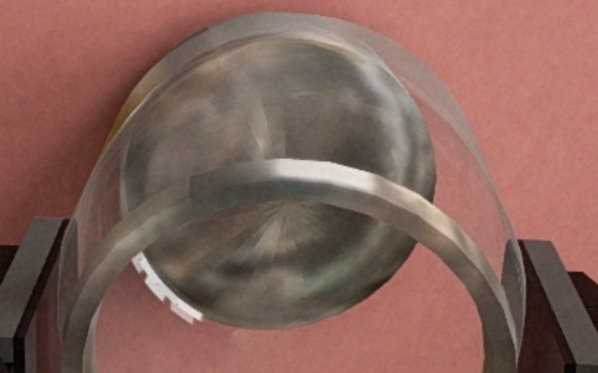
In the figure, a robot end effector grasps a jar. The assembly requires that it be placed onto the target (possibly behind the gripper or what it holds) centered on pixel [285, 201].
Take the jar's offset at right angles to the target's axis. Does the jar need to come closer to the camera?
No.
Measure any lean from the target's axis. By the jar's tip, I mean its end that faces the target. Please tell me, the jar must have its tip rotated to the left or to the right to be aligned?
To the left.
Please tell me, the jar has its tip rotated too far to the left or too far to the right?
Too far to the right.
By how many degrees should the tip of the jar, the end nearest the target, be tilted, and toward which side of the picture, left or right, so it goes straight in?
10° to the left
